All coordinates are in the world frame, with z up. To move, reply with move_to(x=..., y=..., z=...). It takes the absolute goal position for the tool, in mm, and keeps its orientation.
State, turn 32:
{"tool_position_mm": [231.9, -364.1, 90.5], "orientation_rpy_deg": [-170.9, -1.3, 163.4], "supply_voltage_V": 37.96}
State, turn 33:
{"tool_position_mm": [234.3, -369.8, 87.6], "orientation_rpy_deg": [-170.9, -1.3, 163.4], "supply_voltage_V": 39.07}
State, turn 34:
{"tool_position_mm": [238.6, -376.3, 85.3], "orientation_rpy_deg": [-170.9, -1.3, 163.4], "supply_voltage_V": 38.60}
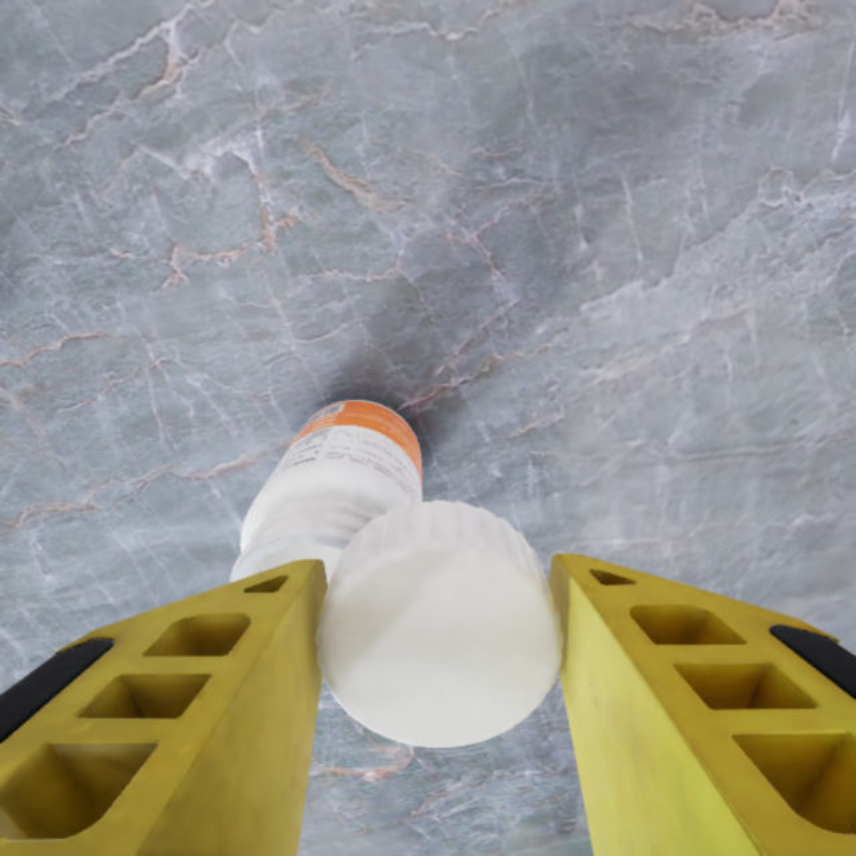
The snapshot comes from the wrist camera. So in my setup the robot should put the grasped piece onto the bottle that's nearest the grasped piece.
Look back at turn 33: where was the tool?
[234.3, -369.8, 87.6]

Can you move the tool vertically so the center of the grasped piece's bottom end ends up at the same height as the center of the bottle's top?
move_to(x=238.6, y=-376.3, z=82.1)

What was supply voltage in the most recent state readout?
38.60 V
